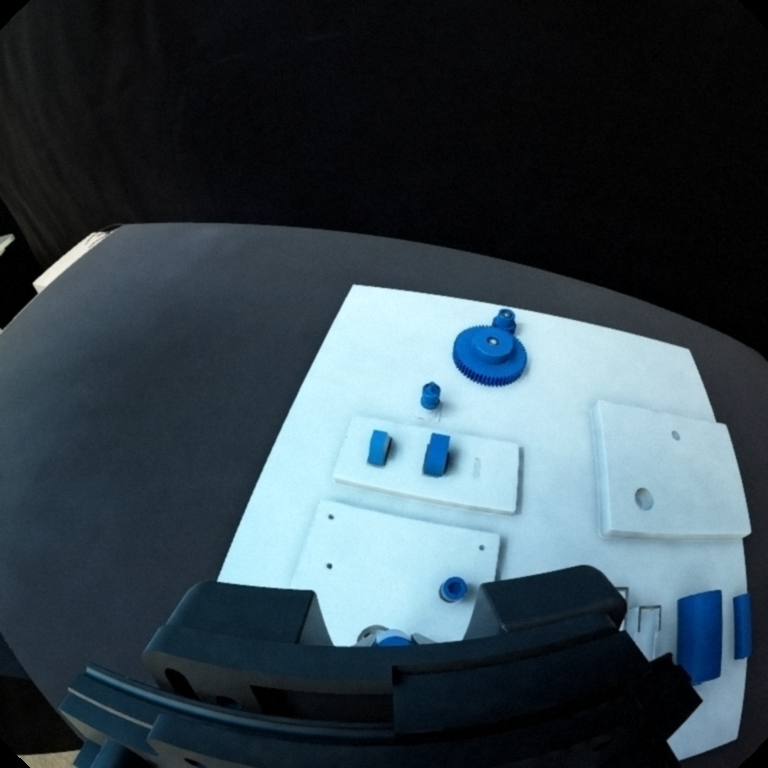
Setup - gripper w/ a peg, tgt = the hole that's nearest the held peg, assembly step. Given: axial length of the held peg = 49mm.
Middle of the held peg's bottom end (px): [393, 643]
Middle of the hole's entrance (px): [377, 644]
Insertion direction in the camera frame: [0.02, 0.63, 0.77]
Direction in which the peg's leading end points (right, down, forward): [0.02, 0.58, 0.81]
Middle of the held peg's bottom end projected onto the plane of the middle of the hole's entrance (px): [393, 642]
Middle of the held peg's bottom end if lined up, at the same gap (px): [376, 645]
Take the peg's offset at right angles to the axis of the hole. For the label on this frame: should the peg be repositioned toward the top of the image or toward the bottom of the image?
Bottom
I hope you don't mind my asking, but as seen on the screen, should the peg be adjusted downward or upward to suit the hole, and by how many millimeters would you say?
Downward, 1.0 mm
